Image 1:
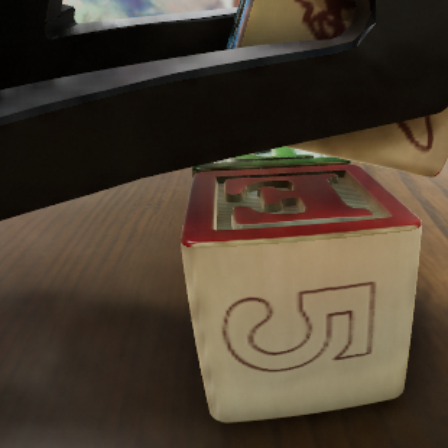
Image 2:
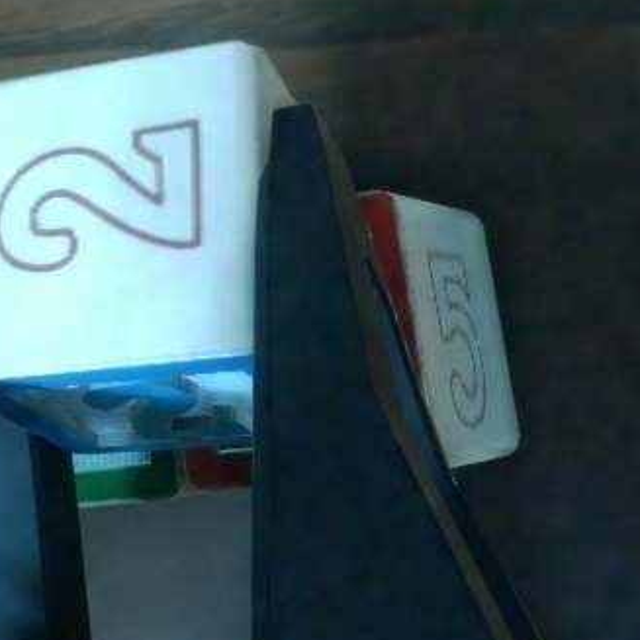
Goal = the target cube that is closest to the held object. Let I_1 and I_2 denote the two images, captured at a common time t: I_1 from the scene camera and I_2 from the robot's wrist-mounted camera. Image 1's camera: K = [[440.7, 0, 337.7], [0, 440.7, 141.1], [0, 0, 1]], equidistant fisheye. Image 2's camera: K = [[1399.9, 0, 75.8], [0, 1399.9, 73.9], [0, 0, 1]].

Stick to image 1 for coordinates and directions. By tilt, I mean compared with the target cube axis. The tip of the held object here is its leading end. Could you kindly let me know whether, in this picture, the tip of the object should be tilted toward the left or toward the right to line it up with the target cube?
The tip should be tilted toward the right.
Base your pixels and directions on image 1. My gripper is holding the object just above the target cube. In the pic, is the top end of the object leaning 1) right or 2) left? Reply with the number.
1
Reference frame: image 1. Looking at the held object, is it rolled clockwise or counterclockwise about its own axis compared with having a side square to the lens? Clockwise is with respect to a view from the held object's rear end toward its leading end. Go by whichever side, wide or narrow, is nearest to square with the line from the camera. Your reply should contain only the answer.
counterclockwise
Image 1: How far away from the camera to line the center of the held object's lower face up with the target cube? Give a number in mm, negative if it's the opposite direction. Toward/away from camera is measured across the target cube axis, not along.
-5
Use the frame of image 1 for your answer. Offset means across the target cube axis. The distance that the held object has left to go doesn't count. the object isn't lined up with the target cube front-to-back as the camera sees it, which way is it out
back, away from the camera
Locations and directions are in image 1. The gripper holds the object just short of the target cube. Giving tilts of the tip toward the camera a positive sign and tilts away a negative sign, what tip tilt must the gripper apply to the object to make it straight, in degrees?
+9°
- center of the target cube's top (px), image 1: x=290, y=193
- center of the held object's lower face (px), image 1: x=313, y=119
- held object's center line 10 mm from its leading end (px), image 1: x=333, y=57
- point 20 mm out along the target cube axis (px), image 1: x=289, y=54
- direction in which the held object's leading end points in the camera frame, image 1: [-0.31, 0.89, 0.32]
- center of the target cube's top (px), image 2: x=287, y=343
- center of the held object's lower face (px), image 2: x=204, y=307
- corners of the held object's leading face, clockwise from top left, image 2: x=80, y=196, x=331, y=161, x=349, y=438, x=73, y=457
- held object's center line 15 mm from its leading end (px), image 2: x=156, y=260
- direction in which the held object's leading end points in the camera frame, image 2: [0.38, 0.44, 0.81]
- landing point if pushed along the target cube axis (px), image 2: x=245, y=309
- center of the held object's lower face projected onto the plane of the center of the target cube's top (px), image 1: x=313, y=182
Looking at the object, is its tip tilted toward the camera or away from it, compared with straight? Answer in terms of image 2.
away
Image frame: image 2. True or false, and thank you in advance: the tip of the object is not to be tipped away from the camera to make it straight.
True
